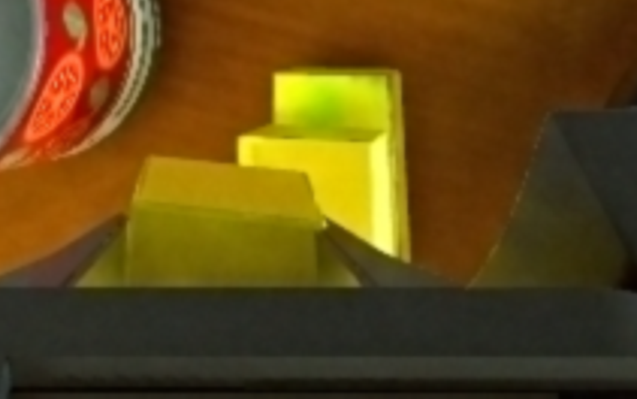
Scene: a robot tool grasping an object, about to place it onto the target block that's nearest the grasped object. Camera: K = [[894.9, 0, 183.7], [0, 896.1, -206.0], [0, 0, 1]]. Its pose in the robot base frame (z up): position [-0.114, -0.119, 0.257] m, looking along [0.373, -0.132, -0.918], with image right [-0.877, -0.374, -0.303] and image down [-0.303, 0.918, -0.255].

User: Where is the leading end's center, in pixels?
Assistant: [220, 246]
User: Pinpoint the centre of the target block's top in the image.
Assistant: [305, 217]
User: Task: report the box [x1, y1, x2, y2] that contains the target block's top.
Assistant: [236, 134, 381, 308]
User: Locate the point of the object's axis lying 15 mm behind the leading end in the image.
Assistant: [220, 278]
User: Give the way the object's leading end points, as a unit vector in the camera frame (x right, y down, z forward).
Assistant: [0.04, 0.15, 0.99]
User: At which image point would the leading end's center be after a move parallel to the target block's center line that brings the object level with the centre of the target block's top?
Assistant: [258, 216]
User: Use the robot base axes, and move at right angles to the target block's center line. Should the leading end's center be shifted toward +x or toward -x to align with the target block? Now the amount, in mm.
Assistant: -x, 9.0 mm
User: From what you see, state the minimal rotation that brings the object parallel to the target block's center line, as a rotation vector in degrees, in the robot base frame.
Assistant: [0, 17, 0]
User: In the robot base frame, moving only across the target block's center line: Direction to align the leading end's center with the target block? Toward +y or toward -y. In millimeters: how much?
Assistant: -y, 4.1 mm
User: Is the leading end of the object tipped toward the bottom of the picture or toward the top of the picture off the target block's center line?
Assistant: Up
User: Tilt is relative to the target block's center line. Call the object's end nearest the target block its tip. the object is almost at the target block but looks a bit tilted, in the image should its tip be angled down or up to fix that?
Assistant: its tip should be angled down.
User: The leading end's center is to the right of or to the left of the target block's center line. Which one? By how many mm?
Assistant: Left, 9.9 mm
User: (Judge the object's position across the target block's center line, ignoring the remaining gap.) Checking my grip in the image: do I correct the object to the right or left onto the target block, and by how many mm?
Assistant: Right, 9.9 mm
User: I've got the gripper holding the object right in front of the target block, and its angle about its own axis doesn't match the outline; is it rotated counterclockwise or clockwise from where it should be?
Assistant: It's rotated 7° clockwise from where it should be.
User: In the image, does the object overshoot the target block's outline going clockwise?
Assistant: Yes.
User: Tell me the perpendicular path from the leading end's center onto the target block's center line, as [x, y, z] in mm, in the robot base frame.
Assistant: [-9.0, -4.1, 0.0]
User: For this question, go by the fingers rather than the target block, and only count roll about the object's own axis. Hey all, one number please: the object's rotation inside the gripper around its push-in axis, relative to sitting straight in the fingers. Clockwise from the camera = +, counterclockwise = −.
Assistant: 7°
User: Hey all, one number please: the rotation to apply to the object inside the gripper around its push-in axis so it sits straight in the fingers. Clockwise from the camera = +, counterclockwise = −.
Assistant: -7°
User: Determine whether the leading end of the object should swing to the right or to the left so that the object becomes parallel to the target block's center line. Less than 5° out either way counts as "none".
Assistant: Right
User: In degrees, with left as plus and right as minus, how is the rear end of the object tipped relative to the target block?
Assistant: -15°
